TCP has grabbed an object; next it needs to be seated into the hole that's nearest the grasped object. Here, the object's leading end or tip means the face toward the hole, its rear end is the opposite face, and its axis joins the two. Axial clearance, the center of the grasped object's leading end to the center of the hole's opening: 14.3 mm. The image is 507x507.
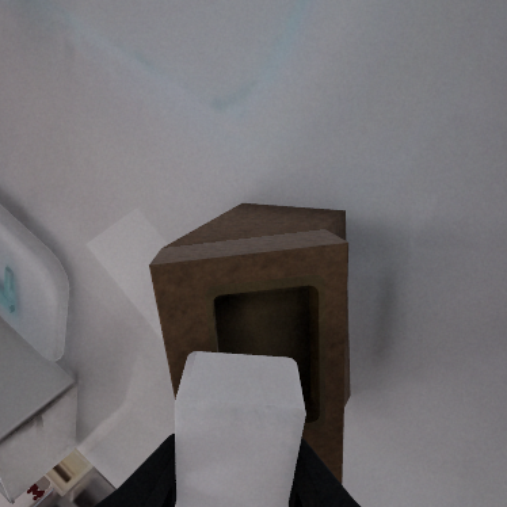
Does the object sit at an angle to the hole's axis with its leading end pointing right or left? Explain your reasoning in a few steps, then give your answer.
Leading end at [235, 418]
20 mm back along its center line: [232, 469]
If it were straight, that would be at [238, 464]
The difference has a component of 6.9 px left
At about 3.53 px/mm, that's 6.9 / 3.53 = 2.0 mm
Its rear end leans asin(2.0 / 20) = 6° that way, so its leading end points right
Final answer: Right
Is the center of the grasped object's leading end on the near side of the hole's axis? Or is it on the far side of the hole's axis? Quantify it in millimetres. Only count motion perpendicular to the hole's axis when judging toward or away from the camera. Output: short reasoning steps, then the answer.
Leading end at [235, 418], hole at [267, 365]
Gap along the axis ≈ 14.3 mm
Pushed straight in, it lands at [234, 393]
Its miss has a component of 23.6 px to the far side
Scale that way ≈ 2.36 px/mm
Offset = 23.6 / 2.36 = 10.0 mm
Final answer: Far side, 10.0 mm
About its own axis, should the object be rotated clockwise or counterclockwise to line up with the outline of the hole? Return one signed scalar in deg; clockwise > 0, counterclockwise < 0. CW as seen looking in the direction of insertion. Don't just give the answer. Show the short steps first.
Across its leading end, its midline runs from [185, 414] to [286, 422]
Matched to the hole, that would run from [186, 419] to [287, 417]
So it's rolled about 8° clockwise
Final answer: -8
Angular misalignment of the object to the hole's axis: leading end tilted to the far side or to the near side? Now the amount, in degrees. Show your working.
If it were straight, the object would be seen about 38° from end-on
It's seen about 44° from end-on
Its rear end leans 44 - 38 = 6° to the far side, so its leading end points to the near side
Final answer: Near side, 6 degrees
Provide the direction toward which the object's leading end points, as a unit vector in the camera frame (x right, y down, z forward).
[0.09, -0.49, 0.87]
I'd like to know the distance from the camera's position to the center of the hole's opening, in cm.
13.0 cm
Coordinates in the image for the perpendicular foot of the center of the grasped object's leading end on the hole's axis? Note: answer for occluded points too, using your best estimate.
[273, 388]
